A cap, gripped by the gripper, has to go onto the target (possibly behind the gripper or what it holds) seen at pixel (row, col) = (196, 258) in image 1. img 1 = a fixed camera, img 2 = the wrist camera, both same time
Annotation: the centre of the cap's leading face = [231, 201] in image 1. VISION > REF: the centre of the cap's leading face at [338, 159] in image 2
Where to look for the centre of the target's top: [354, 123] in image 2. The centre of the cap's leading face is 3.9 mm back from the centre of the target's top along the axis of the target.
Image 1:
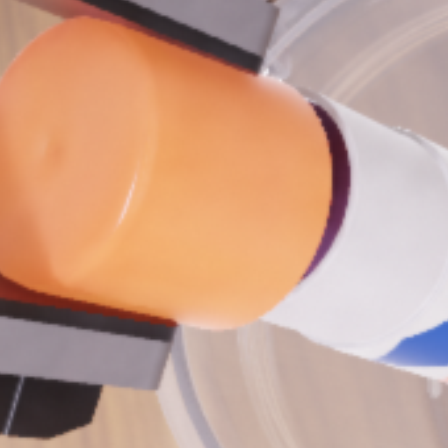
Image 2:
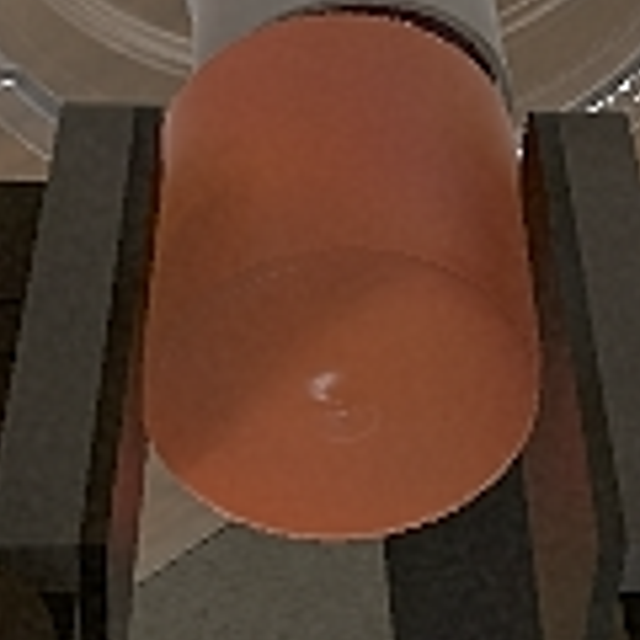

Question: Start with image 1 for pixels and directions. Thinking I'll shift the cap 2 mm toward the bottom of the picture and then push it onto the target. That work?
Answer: Not yet. That move goes the wrong way. Swing the cap's back end 4 deg toward the top of the picture and 3 deg to the near side, pivoting on its leading end. Shift the cap 2 mm toward the top of the picture. Then push it straight on.
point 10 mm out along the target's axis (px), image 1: [197, 172]
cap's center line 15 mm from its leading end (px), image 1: [126, 171]
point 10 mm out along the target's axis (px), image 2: [365, 214]
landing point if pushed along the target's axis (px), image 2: [334, 124]
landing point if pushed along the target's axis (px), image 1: [254, 210]
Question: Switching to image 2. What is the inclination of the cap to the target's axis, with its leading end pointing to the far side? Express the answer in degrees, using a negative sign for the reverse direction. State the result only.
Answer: 4
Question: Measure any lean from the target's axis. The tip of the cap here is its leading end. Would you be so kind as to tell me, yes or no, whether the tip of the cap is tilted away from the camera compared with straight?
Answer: Yes
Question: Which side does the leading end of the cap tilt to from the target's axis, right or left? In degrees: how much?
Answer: 3 deg right
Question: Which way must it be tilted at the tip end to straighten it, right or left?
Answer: left
